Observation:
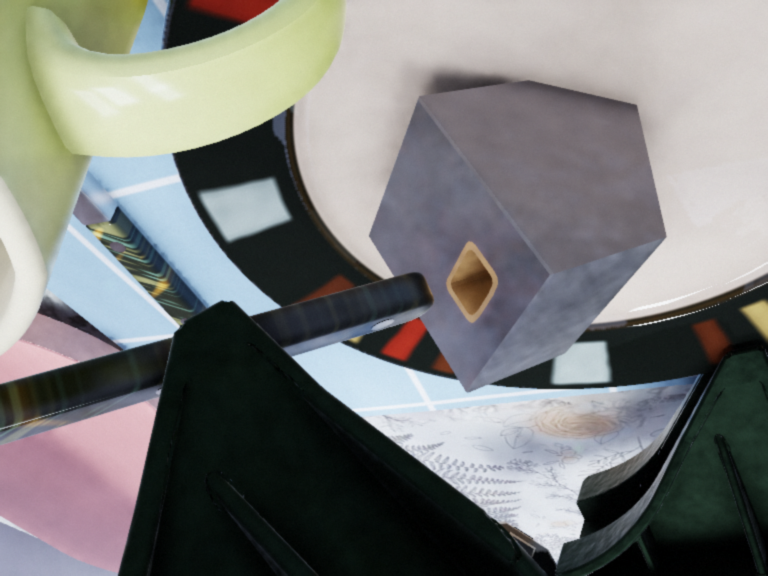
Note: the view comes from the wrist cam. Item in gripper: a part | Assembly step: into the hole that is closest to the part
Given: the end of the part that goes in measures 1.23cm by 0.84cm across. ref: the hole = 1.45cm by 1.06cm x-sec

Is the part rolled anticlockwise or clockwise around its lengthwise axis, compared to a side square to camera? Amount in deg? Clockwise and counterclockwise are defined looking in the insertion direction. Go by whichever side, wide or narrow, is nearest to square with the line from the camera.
16° anticlockwise

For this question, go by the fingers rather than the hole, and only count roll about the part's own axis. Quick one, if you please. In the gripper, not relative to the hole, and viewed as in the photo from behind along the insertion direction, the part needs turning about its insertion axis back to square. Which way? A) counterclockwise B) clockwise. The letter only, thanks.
A

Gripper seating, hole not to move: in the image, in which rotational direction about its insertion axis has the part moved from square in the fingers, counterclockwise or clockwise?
Clockwise

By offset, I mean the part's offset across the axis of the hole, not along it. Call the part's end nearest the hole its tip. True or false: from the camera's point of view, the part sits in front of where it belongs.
False

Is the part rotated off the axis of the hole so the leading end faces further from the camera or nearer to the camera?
nearer

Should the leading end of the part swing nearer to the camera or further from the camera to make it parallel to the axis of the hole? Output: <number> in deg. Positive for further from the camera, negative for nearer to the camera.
+3

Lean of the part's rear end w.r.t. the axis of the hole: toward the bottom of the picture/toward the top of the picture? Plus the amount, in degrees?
1° up

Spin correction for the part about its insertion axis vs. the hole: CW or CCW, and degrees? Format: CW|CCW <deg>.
CCW 13

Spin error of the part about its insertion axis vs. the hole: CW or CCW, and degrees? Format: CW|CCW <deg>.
CW 13
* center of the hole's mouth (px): (471, 283)
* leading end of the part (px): (426, 292)
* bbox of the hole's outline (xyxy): [449, 246, 495, 319]
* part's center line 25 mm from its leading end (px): (325, 321)
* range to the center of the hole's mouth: 15.9 cm
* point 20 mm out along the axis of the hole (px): (397, 306)
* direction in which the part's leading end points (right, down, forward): [0.88, -0.24, 0.41]
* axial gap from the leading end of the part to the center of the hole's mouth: 9.4 mm
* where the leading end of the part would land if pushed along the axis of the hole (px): (459, 282)
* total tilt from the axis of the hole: 4°
